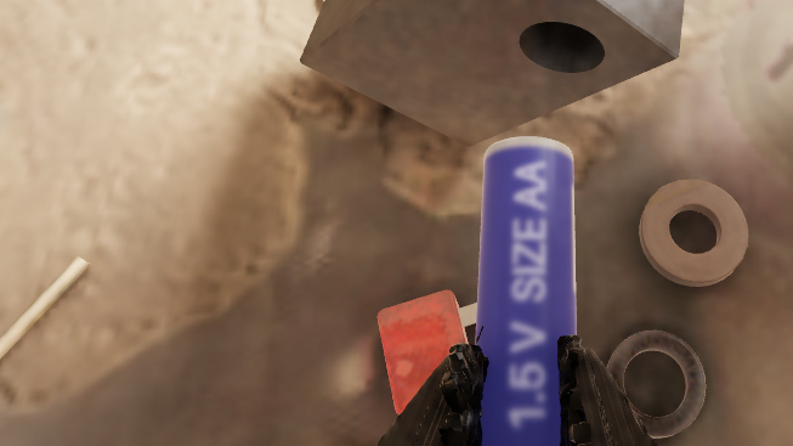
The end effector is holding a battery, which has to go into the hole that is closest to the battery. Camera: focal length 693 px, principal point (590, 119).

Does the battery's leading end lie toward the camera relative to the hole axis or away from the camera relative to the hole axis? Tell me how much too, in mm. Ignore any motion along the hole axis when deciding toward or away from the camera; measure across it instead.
Away, 2 mm
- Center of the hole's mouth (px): (561, 48)
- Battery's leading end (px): (529, 146)
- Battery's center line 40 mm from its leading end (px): (525, 399)
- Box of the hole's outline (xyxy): [519, 21, 604, 72]
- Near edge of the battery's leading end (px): (532, 128)
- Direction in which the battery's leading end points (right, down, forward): [-0.03, -0.88, 0.47]
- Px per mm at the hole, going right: 5.5
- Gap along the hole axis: 19 mm
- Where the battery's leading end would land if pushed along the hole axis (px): (548, 52)
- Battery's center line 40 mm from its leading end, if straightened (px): (476, 395)
